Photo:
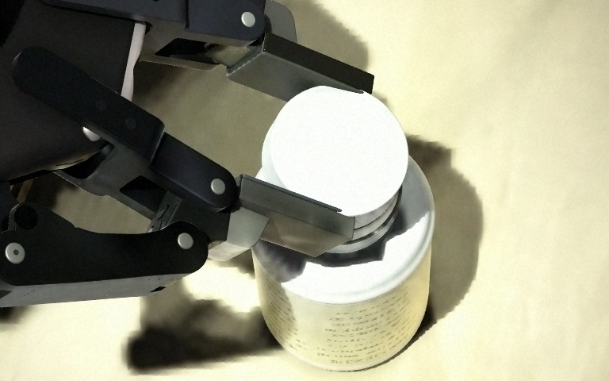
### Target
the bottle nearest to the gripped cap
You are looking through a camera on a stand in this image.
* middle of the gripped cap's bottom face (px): (331, 164)
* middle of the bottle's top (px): (338, 176)
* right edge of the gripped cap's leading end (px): (400, 167)
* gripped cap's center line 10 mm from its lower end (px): (339, 150)
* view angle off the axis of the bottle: 24°
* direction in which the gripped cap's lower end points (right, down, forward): [-0.20, 0.36, 0.91]
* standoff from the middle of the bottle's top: 8.5 mm
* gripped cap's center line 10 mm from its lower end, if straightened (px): (330, 149)
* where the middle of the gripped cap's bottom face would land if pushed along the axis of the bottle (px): (332, 176)

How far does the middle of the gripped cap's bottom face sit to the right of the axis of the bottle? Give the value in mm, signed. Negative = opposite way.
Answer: -1.8

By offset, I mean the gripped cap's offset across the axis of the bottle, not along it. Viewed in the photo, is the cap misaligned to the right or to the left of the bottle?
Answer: Left

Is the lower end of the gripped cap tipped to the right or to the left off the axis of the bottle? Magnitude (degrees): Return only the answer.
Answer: 14° left

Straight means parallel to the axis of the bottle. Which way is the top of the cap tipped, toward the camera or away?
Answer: toward

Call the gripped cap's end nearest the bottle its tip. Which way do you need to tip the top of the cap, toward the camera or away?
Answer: away
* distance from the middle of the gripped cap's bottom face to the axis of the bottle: 1.8 mm
